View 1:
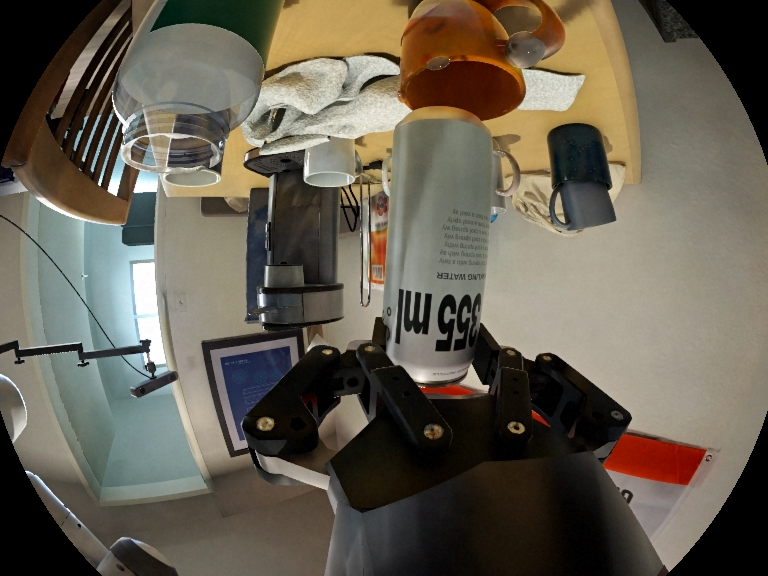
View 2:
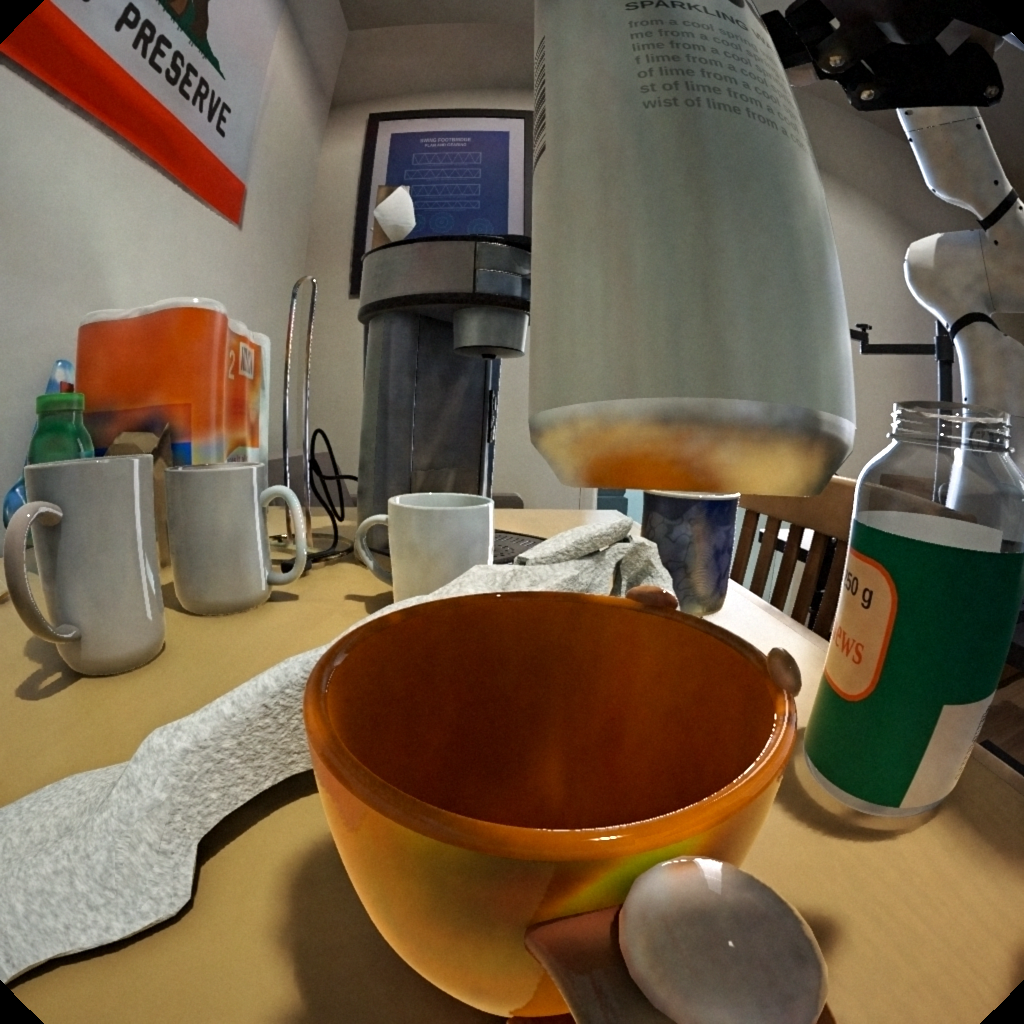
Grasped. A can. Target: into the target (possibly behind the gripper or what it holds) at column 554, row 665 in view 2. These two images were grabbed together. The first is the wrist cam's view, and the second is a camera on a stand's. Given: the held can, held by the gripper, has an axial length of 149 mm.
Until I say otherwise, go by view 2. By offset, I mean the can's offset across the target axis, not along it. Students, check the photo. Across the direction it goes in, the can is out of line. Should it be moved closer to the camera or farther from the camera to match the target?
Closer

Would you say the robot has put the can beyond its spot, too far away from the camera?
Yes

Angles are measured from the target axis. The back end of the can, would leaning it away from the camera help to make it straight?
No

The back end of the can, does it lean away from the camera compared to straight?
Yes

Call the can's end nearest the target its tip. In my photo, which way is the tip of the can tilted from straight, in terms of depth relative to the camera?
Toward the camera

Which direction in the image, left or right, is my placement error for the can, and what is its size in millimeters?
Right, 22 mm
